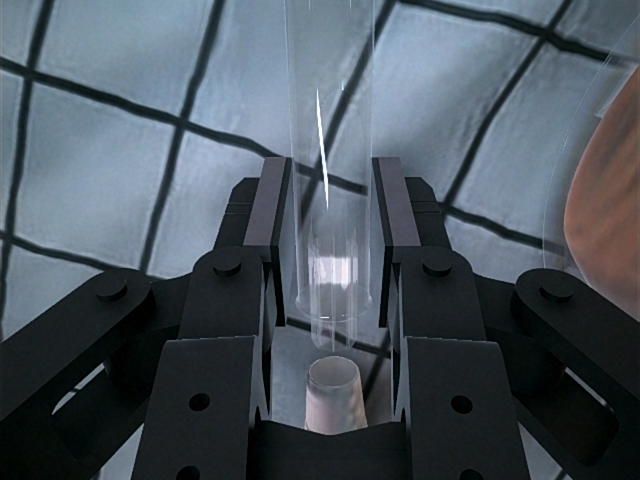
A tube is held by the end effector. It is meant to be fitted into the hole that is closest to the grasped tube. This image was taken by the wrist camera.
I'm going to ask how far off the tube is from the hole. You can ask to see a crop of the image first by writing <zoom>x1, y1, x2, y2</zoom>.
<zoom>190, 130, 480, 420</zoom>
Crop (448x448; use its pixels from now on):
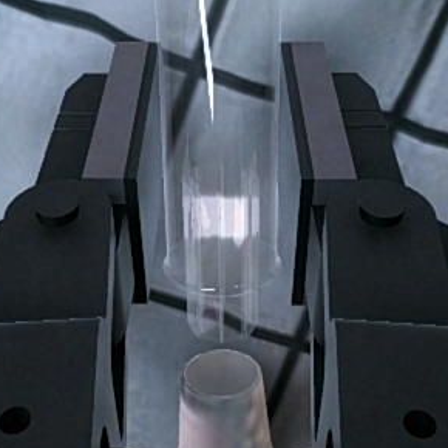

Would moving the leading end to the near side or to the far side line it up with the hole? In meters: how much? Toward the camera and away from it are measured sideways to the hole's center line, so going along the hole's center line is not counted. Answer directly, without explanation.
0.0035 m to the near side

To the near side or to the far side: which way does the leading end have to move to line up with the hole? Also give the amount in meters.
0.0035 m to the near side

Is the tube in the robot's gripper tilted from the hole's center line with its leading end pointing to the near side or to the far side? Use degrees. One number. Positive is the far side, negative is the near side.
2

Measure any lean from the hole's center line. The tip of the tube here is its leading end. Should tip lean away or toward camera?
toward

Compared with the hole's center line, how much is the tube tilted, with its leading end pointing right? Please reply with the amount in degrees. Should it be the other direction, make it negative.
-1

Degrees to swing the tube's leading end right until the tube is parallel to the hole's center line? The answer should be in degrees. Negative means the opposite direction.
1

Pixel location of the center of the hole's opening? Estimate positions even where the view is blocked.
(221, 372)

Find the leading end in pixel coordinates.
(222, 322)

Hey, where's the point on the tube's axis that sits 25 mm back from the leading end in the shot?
(220, 200)

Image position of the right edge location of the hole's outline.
(257, 370)

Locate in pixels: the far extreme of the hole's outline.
(220, 350)

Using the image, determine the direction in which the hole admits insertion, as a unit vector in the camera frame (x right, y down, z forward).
[0.05, 0.92, 0.39]

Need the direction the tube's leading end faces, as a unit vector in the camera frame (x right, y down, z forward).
[0.02, 0.91, 0.42]

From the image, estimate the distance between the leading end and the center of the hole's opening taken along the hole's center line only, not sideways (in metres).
0.0085

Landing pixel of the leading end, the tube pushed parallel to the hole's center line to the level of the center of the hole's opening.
(224, 360)

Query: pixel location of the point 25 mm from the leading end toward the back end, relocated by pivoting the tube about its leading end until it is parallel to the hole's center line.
(217, 198)

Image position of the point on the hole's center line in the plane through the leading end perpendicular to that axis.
(219, 333)
